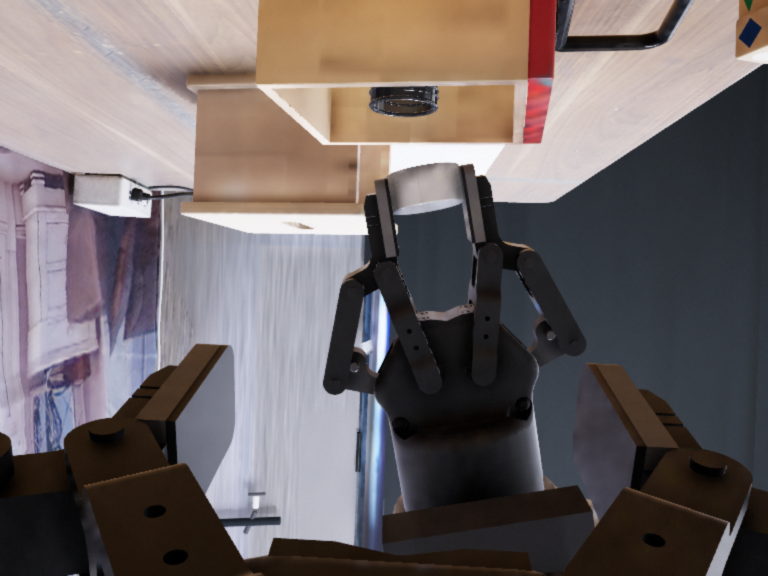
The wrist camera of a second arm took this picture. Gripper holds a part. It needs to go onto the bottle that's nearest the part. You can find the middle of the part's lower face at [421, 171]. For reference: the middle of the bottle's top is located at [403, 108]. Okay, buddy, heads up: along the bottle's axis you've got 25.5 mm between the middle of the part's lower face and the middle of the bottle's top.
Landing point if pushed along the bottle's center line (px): [423, 120]
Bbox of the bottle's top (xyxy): [368, 99, 437, 117]
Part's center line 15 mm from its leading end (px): [426, 200]

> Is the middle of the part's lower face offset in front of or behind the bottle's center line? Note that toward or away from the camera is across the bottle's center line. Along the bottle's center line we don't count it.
Behind
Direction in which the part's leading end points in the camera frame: [-0.16, -0.99, 0.02]
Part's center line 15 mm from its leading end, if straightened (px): [420, 201]
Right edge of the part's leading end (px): [458, 165]
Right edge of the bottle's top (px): [438, 109]

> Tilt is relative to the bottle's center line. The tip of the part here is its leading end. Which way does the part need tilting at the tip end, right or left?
Right

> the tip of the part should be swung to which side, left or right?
right
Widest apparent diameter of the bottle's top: 69 px
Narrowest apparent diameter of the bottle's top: 19 px
